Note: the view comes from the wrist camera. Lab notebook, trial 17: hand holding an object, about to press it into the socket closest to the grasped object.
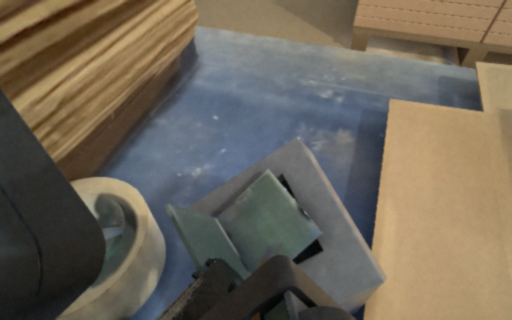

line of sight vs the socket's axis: 23°
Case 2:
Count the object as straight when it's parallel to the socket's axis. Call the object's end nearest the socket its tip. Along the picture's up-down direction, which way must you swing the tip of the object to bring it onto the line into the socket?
Upward
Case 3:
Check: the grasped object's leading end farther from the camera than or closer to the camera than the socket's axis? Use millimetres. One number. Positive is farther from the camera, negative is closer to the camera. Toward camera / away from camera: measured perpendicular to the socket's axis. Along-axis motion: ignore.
0
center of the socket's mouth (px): [267, 229]
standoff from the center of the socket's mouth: 5 mm
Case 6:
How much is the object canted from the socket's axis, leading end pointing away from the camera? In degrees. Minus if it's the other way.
-2
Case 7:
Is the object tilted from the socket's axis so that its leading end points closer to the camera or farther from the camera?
closer
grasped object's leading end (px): [264, 226]
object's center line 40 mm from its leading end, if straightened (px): [226, 218]
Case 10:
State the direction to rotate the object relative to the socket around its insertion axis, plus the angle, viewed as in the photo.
clockwise, 12°
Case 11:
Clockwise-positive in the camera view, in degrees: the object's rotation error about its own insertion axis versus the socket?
-12°
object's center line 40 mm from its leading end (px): [225, 213]
